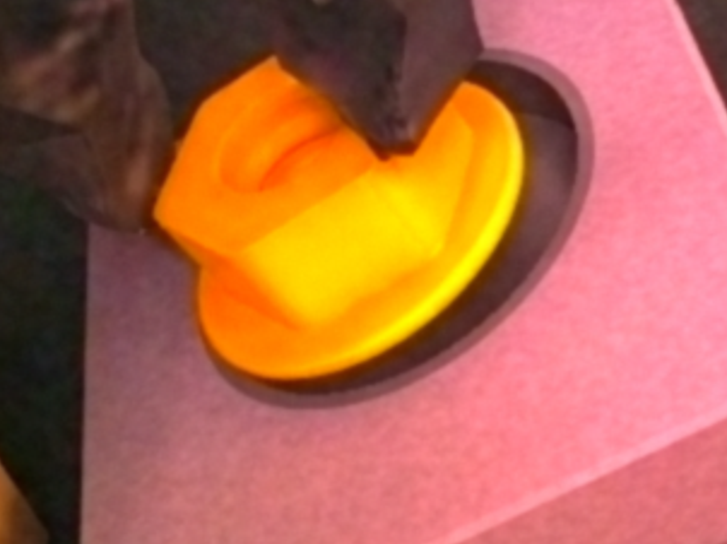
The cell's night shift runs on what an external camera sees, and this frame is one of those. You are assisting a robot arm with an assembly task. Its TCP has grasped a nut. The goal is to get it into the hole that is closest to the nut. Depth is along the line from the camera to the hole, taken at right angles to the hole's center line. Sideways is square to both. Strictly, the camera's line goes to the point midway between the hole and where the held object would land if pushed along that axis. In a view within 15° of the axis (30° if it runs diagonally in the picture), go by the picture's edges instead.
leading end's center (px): (362, 229)
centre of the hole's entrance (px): (387, 217)
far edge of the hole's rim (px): (311, 128)
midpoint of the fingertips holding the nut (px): (282, 194)
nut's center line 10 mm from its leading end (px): (298, 155)
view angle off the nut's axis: 56°
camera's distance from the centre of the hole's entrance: 13.4 cm
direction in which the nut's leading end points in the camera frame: [0.42, 0.52, 0.74]
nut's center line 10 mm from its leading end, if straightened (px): (299, 156)
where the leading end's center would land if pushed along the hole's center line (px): (380, 250)
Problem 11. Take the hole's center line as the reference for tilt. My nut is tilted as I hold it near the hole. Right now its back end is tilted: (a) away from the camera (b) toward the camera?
a
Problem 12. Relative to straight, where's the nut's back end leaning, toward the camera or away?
It's leaning away from the camera.
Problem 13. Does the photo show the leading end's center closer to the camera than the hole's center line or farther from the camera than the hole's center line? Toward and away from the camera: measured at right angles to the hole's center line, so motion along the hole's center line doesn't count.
closer
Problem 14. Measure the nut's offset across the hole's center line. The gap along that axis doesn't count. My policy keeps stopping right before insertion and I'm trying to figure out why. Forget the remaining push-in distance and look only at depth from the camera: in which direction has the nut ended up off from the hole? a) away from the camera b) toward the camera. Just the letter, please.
b
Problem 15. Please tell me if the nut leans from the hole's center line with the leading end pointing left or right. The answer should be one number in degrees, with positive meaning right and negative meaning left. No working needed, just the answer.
0
